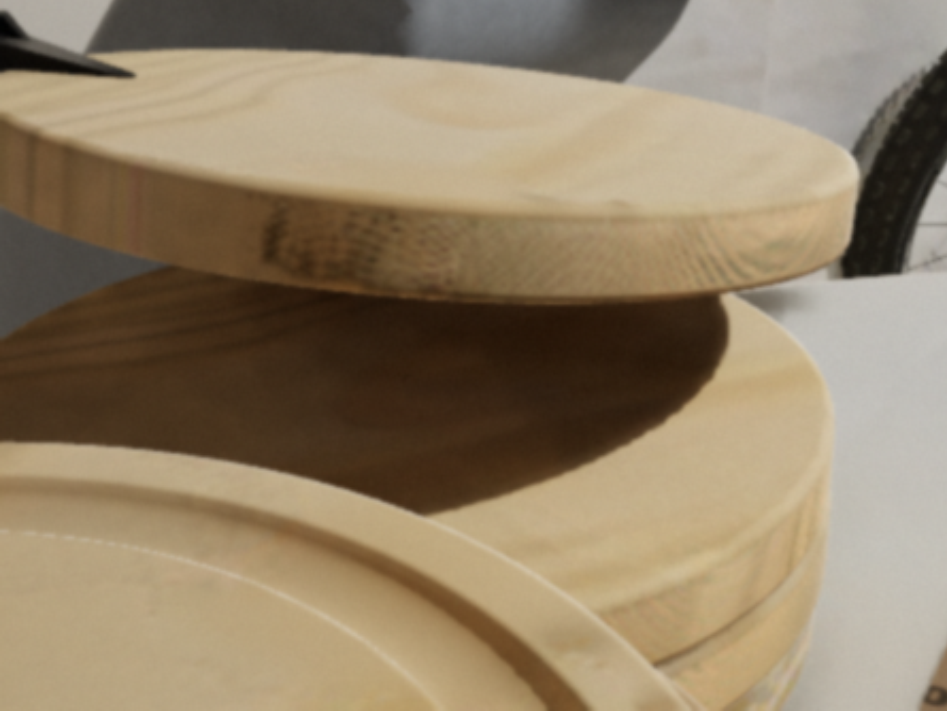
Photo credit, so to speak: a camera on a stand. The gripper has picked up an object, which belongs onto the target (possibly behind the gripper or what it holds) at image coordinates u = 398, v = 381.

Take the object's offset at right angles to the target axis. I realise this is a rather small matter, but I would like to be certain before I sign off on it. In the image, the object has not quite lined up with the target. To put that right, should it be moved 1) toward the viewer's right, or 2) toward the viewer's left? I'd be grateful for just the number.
2
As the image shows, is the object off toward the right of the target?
Yes
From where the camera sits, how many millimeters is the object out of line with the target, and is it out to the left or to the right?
8.8 mm, to the right
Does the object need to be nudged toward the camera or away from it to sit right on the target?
Toward it
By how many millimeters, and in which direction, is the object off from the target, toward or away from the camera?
28.2 mm away from the camera
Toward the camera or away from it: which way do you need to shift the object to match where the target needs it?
Toward
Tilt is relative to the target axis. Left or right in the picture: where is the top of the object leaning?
Right
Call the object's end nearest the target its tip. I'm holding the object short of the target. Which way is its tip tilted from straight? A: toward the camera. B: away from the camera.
A
